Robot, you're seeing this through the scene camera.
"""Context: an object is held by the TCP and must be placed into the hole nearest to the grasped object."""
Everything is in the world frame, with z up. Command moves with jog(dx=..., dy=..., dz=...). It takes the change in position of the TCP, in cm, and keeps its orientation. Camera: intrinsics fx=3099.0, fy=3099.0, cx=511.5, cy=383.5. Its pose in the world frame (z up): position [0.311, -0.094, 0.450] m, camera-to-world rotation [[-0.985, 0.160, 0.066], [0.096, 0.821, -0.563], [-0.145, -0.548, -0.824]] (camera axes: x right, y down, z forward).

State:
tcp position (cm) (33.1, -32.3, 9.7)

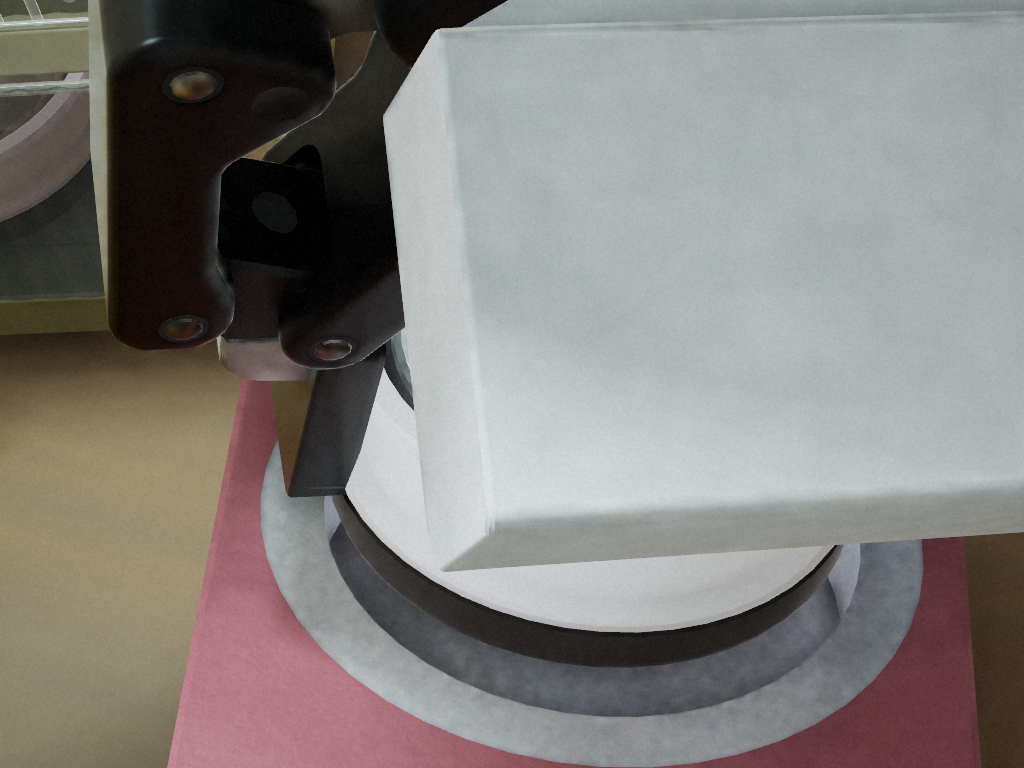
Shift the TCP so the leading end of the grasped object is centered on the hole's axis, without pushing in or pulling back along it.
jog(dx=-0.1, dy=0.4, dz=0.1)
